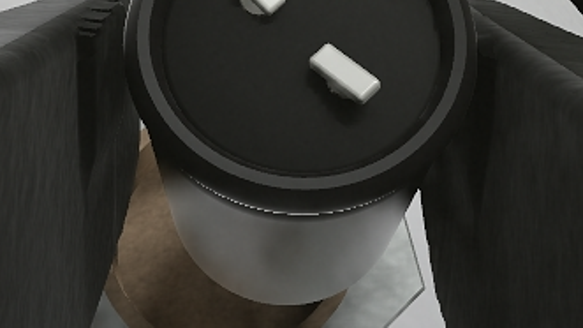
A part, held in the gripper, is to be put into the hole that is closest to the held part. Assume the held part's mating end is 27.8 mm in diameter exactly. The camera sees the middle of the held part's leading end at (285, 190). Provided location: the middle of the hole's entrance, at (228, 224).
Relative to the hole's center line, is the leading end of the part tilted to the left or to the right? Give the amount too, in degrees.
1.2° right

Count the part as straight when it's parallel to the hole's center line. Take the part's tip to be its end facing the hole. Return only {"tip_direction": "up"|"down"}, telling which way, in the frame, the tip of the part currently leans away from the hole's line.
{"tip_direction": "down"}

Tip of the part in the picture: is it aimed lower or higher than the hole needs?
lower

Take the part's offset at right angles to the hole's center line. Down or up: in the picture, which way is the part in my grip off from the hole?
up

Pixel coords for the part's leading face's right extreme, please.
(398, 191)

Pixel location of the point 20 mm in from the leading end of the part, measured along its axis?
(291, 133)

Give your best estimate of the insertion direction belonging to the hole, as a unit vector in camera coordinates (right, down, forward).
[-0.06, 0.43, 0.90]

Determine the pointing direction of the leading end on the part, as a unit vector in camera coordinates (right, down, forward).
[-0.04, 0.46, 0.89]

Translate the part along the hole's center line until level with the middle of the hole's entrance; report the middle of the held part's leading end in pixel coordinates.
(281, 209)
